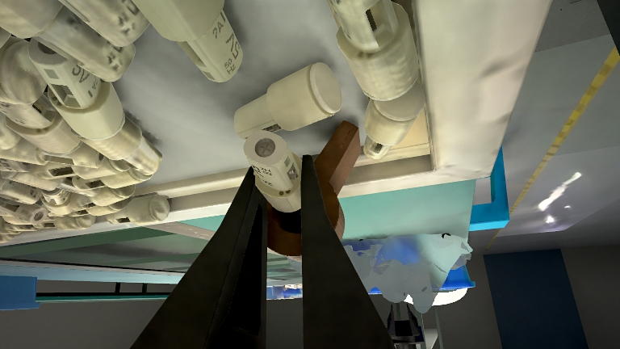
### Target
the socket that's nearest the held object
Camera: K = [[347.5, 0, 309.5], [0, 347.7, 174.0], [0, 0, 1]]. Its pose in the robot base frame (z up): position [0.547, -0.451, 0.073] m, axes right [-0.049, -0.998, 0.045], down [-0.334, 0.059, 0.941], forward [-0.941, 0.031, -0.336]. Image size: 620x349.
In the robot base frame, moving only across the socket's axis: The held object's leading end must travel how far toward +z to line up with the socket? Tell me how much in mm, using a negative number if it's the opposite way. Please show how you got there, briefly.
Move to the right ≈ 0.2 mm, along [0.13, -0.99, 0.05]
Move toward the bottom of the picture ≈ 5.8 mm, along [-0.01, 0.05, 1.00]
z: 0.2 × 0.05 + 5.8 × 1.0 = 5.8 mm
Answer: +5.8
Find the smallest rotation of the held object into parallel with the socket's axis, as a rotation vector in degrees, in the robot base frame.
[0, -2, 4]
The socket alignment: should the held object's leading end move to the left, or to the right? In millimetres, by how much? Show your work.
Leading end at [289, 191], socket at [294, 210]
Gap along the axis ≈ 10.7 mm
Pushed straight in, it lands at [294, 198]
Its miss has a component of 0.4 px to the left
Scale that way ≈ 2.12 px/mm
Offset = 0.4 / 2.12 = 0.2 mm
Answer: right, 0.2 mm
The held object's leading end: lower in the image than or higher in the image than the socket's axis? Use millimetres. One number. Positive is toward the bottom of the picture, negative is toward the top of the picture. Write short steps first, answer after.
Leading end at [289, 191], socket at [294, 210]
Gap along the axis ≈ 10.7 mm
Pushed straight in, it lands at [294, 198]
Its miss has a component of 12.2 px toward the top of the picture
Scale that way ≈ 2.11 px/mm
Offset = 12.2 / 2.11 = 5.8 mm
Answer: -5.8
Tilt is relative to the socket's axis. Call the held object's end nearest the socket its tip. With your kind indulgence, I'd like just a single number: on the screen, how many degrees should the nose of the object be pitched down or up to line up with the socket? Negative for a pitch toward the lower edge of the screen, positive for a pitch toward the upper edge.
+2°
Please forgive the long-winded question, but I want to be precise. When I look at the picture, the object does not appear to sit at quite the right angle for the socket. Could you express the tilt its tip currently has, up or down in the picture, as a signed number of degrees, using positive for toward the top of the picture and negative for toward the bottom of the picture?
-2°
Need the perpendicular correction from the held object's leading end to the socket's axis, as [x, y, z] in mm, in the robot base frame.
[0.0, 0.1, 5.8]
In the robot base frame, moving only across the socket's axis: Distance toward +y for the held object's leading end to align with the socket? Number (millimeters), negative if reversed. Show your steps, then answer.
Move to the right ≈ 0.2 mm, along [0.13, -0.99, 0.05]
Move toward the bottom of the picture ≈ 5.8 mm, along [-0.01, 0.05, 1.00]
y: 0.2 × -0.99 + 5.8 × 0.05 = 0.1 mm
Answer: +0.1
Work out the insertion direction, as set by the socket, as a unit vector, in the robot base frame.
[-0.99, -0.13, 0.00]
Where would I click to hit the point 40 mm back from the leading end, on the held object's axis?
[268, 153]
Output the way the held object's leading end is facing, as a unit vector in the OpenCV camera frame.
[0.11, 0.36, 0.93]
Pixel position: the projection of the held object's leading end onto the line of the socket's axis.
[289, 204]
